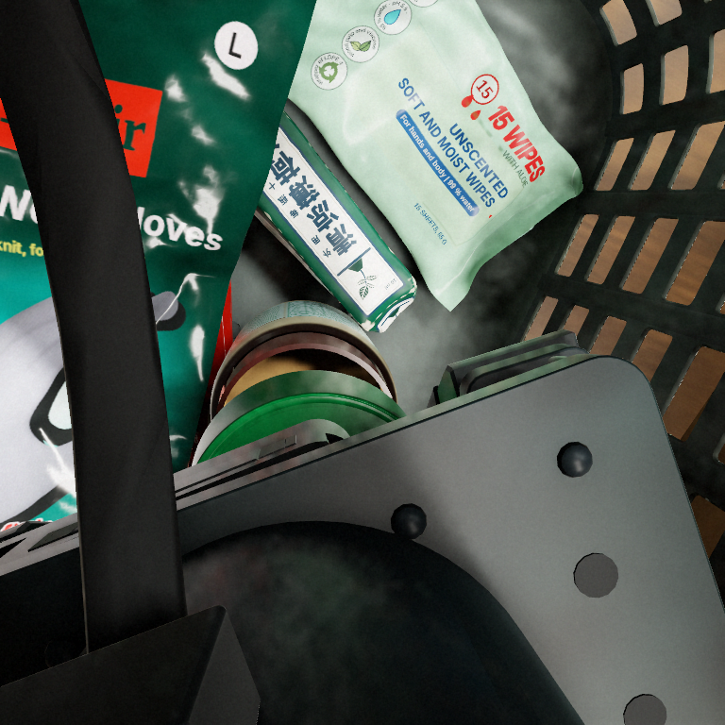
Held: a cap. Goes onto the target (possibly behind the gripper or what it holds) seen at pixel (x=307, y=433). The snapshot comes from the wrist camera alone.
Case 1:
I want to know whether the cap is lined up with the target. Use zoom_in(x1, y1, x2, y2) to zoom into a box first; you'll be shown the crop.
zoom_in(110, 210, 550, 650)
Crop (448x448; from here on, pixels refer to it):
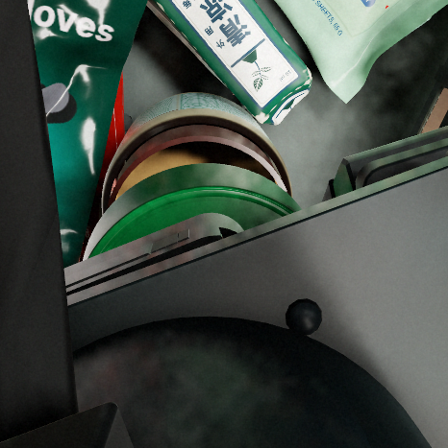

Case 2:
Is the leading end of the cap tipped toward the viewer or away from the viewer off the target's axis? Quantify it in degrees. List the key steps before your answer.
Leading end at [204, 278]
10 mm back along its center line: [207, 294]
If it were straight, that would be at [205, 294]
The difference has a component of 0.5 px away from the viewer
At about 3.46 px/mm, that's 0.5 / 3.46 = 0.1 mm
Its tail end leans asin(0.1 / 10) = 1° that way, so its leading end points toward the viewer
So: toward, 1°

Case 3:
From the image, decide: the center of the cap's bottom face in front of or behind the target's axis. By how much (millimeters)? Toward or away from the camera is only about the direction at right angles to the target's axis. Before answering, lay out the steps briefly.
Leading end at [204, 278], target at [200, 227]
Gap along the axis ≈ 23.1 mm
Pushed straight on, it lands at [202, 247]
Its miss has a component of 20.3 px away from the viewer
Scale that way ≈ 2.98 px/mm
Offset = 20.3 / 2.98 = 6.8 mm
So: behind, 6.8 mm

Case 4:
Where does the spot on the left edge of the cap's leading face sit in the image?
[82, 292]

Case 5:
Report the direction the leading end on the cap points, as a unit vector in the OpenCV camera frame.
[-0.15, -0.24, 0.96]

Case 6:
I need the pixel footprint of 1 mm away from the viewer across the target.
3.0

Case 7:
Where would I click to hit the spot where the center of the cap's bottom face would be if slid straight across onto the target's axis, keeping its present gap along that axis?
[203, 255]
